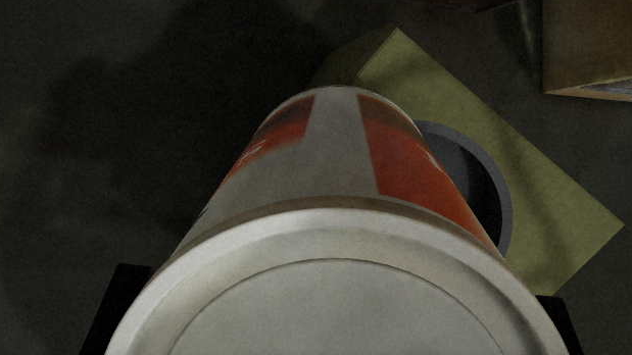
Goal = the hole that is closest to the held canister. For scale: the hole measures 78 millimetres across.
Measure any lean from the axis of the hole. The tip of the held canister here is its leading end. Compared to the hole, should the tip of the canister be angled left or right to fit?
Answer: Right.
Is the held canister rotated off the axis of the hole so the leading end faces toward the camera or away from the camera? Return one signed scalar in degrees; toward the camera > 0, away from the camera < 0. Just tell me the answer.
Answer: -1
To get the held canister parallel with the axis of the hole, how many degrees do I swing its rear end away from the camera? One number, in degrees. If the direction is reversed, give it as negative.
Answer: 1
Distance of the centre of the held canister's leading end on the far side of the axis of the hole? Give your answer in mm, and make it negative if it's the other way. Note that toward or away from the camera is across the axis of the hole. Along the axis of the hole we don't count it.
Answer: -21.2
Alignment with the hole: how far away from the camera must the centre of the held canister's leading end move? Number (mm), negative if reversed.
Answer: 21.2
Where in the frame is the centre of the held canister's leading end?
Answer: (337, 178)
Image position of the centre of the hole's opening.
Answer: (406, 223)
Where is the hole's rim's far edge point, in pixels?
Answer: (410, 309)
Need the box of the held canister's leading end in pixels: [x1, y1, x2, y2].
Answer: [244, 84, 431, 266]
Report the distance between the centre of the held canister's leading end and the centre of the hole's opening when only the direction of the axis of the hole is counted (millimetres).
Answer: 1.8 mm
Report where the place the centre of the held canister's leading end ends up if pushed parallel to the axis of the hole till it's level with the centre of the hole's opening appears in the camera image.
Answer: (337, 177)
